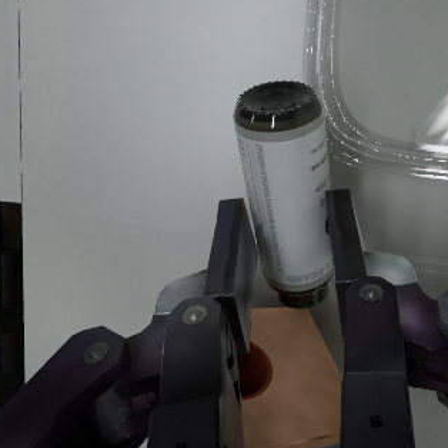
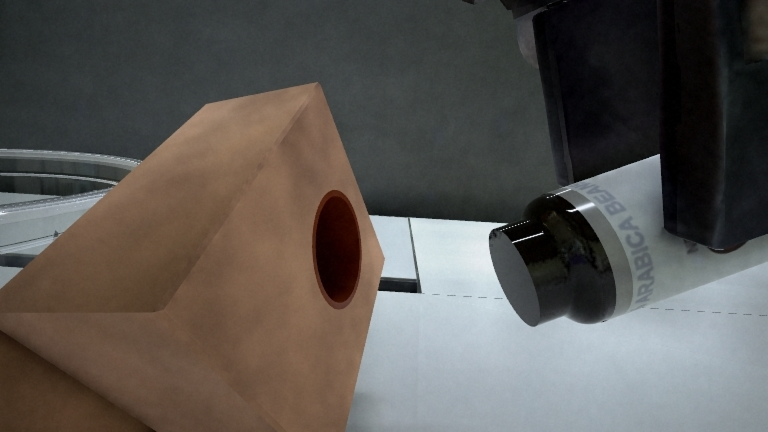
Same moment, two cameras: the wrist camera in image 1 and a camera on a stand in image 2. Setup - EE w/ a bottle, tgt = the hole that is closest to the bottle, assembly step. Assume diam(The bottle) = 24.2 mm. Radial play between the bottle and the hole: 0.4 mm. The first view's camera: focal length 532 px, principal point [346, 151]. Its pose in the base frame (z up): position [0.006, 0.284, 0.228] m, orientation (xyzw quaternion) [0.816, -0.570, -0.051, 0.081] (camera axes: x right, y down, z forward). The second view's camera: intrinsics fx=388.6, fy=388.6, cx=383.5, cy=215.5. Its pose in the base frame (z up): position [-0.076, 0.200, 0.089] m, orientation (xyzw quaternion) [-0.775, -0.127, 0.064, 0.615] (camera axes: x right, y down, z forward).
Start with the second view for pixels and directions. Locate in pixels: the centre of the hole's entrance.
[340, 248]
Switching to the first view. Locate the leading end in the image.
[303, 287]
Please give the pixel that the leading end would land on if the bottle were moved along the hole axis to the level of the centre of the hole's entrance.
[270, 370]
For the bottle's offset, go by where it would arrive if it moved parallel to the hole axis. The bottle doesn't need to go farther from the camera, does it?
No, it doesn't.
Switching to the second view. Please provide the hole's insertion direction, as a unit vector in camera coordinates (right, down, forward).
[-0.95, 0.07, 0.30]
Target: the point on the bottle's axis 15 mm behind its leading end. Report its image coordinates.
[588, 249]
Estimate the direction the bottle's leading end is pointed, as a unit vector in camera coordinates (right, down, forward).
[-0.95, 0.32, -0.05]
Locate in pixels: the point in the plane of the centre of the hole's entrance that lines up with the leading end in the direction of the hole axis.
[319, 282]
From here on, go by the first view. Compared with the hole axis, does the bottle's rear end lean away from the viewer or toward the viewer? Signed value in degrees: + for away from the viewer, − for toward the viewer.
-12.4
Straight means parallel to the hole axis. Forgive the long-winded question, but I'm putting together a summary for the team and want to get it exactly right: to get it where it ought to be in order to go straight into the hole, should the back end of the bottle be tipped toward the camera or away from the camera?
Away
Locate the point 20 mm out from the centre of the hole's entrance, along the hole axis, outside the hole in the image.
[249, 323]
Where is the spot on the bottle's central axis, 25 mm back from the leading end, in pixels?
[294, 229]
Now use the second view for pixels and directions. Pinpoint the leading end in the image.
[511, 276]
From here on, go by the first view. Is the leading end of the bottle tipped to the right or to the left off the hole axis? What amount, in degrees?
21.6° right
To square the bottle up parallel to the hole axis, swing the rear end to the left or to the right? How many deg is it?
21.6° right
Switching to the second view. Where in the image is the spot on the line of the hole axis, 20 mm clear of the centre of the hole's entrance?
[423, 244]
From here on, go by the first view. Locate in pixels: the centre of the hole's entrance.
[234, 366]
